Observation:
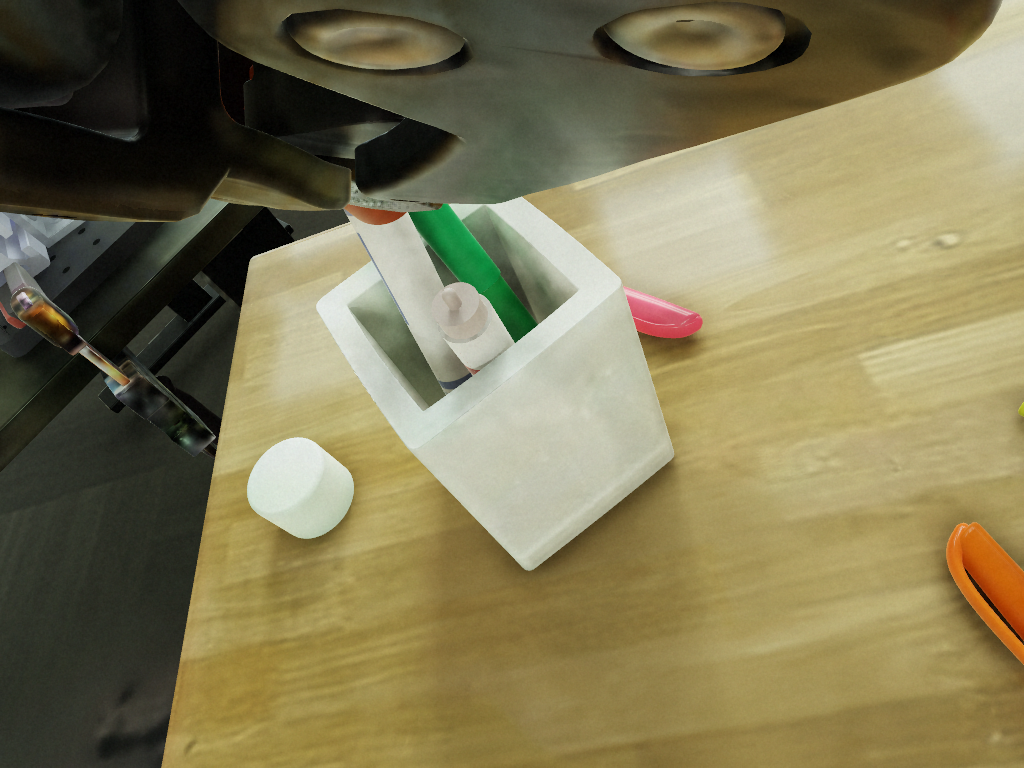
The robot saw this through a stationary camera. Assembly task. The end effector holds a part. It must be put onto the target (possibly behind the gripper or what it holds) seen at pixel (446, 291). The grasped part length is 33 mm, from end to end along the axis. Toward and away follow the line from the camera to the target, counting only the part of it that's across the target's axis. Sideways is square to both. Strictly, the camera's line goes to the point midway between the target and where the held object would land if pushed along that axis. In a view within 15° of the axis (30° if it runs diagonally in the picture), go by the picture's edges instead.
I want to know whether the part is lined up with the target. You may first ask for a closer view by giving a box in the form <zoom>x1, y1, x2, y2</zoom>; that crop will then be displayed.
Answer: <zoom>310, 100, 510, 300</zoom>
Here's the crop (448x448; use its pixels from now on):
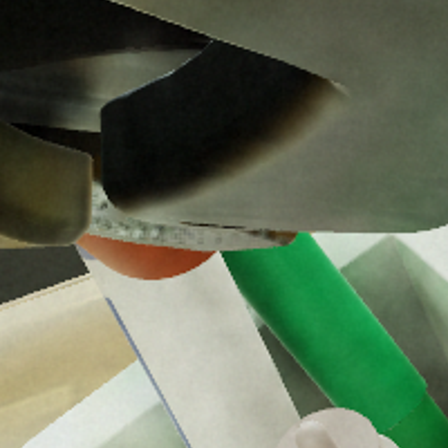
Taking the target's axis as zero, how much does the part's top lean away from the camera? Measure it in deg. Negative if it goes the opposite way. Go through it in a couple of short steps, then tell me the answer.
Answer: If it were straight, the part would be seen about 58° from end-on
It's seen about 34° from end-on
Its top leans 58 - 34 = 24° nearer to the camera, so its lower end points further from the camera
So: -24
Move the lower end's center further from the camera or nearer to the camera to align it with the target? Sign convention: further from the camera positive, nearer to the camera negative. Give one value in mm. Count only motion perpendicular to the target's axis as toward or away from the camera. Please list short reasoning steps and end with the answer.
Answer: Lower end at [162, 191], target at [305, 427]
Gap along the axis ≈ 31.6 mm
Pushed straight on, it lands at [309, 428]
Its miss has a component of 2.8 px nearer to the camera
Scale that way ≈ 6.76 px/mm
Offset = 2.8 / 6.76 = 0.4 mm
So: 0.4
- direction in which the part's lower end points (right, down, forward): [0.25, 0.12, 0.96]
